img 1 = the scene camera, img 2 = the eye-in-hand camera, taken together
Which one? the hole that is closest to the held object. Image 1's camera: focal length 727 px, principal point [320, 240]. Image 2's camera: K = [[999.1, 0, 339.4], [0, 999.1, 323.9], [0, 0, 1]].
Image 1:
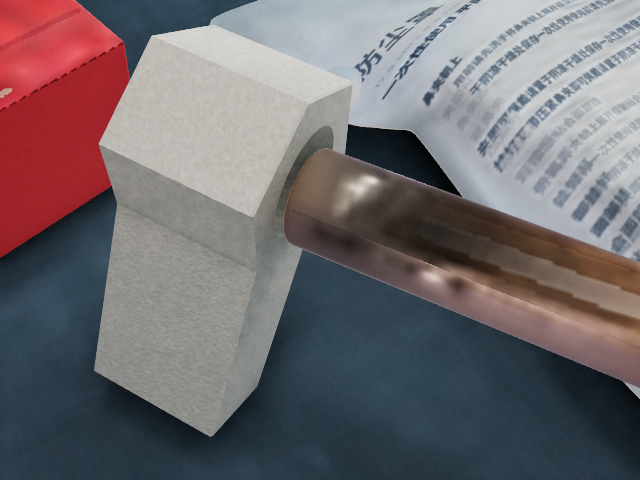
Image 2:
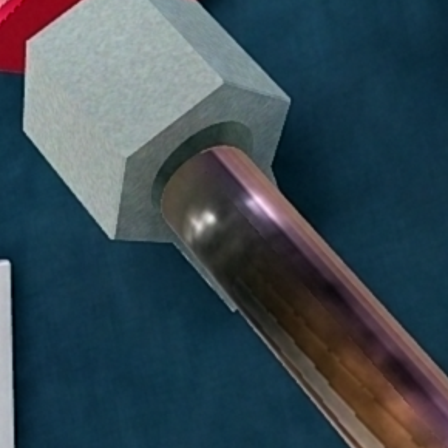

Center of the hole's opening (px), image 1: [305, 182]
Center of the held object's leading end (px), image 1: [304, 194]
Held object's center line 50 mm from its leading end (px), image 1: [510, 274]
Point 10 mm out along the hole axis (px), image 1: [342, 199]
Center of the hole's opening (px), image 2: [203, 170]
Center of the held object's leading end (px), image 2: [202, 183]
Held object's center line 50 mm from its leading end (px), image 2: [332, 334]
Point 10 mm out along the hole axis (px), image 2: [228, 199]
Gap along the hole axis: 1.5 mm
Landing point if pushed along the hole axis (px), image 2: [198, 179]
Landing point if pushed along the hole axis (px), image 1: [299, 192]
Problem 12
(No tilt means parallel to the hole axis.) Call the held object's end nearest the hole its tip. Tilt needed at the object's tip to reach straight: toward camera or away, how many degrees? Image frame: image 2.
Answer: Toward, 4°
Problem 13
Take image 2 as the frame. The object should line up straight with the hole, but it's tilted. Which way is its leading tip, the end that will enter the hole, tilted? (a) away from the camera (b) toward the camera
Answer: a
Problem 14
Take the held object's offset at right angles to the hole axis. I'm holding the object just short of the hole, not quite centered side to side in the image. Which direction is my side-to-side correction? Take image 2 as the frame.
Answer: Rightward.
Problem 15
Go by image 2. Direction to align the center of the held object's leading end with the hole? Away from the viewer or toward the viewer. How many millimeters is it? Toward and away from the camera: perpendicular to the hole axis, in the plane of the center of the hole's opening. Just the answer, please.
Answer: Toward, 1.8 mm
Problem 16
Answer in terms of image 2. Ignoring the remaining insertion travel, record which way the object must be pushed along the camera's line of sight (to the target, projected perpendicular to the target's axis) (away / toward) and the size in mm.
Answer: Toward, 1.8 mm
